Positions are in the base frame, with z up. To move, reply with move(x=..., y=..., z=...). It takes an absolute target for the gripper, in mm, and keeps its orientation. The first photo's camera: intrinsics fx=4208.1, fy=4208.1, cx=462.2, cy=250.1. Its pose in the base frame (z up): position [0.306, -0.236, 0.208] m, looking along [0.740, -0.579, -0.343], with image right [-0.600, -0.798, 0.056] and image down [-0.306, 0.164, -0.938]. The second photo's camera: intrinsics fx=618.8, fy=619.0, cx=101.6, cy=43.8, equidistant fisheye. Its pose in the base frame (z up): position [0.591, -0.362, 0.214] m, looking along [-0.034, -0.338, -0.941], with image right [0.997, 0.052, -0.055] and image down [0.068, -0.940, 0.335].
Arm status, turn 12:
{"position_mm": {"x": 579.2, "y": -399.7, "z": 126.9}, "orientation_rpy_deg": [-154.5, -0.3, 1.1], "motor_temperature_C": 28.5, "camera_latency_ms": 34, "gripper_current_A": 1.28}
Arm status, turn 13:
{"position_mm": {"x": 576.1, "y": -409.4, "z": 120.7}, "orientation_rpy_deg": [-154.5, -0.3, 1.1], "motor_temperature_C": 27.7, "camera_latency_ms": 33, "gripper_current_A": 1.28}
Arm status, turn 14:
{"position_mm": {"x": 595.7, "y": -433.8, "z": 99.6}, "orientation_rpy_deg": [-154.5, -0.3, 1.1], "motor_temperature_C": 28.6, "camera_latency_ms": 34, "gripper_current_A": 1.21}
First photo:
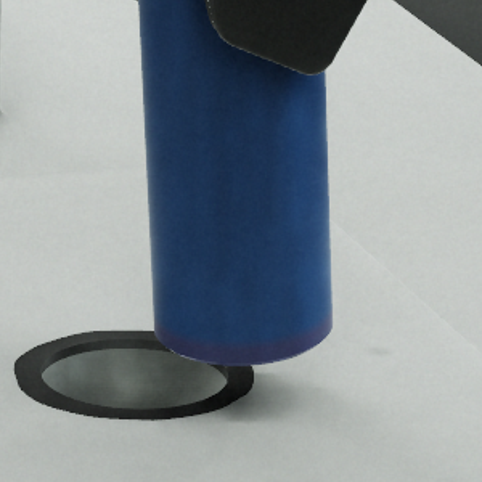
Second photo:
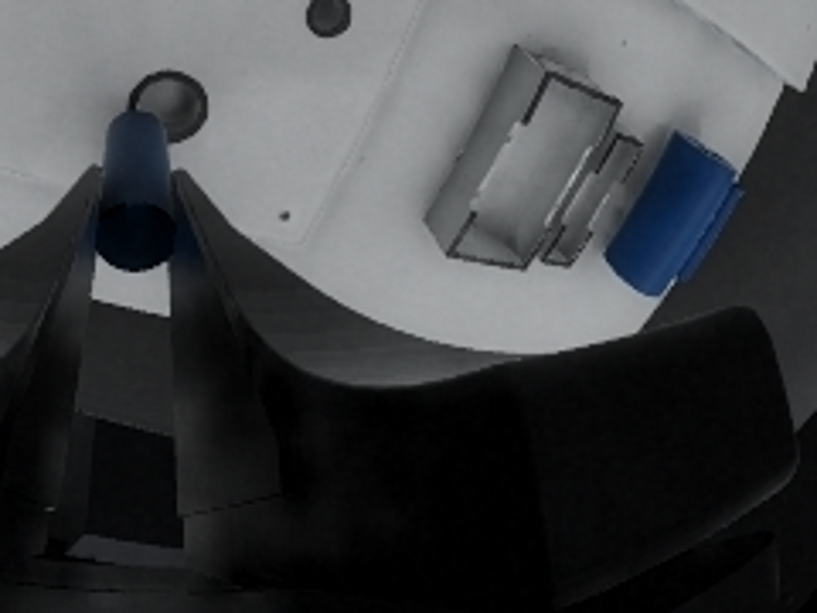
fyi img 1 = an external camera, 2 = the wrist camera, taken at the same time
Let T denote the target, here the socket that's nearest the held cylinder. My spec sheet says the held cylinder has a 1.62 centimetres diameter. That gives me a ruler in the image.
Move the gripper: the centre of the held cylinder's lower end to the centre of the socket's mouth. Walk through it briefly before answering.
Now at {"x": 595.7, "y": -433.8, "z": 99.6}
Move by {"x": 8.0, "y": 6.3, "z": -5.8}
x: 595.7 + 8.0 = 603.7
y: -433.8 + 6.3 = -427.5
z: 99.6 - 5.8 = 93.8
=> move(x=603.7, y=-427.5, z=93.8)
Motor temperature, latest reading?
28.6 C
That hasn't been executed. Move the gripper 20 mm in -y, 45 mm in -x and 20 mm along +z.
move(x=550.7, y=-453.8, z=119.6)
